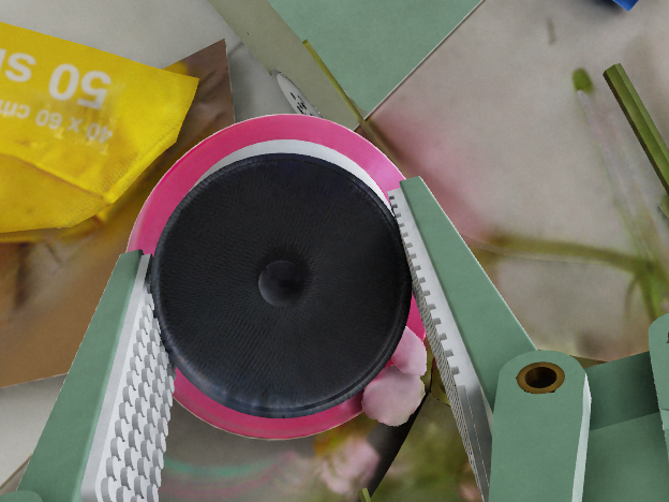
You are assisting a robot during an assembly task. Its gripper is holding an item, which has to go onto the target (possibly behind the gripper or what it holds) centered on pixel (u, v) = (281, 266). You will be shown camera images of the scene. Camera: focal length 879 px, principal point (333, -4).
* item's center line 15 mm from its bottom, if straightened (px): (285, 248)
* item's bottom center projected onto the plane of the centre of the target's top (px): (285, 268)
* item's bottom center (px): (285, 255)
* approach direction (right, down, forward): [-0.05, 0.37, 0.93]
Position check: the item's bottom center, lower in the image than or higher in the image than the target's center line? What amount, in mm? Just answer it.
0 mm
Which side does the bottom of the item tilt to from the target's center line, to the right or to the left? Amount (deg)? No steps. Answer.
right, 1 degree
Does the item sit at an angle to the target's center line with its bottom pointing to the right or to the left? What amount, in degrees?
right, 1 degree
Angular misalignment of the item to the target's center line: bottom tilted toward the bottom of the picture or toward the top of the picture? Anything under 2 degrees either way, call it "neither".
up
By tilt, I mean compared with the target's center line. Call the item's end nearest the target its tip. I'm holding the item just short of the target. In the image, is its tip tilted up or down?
Up
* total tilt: 19 degrees
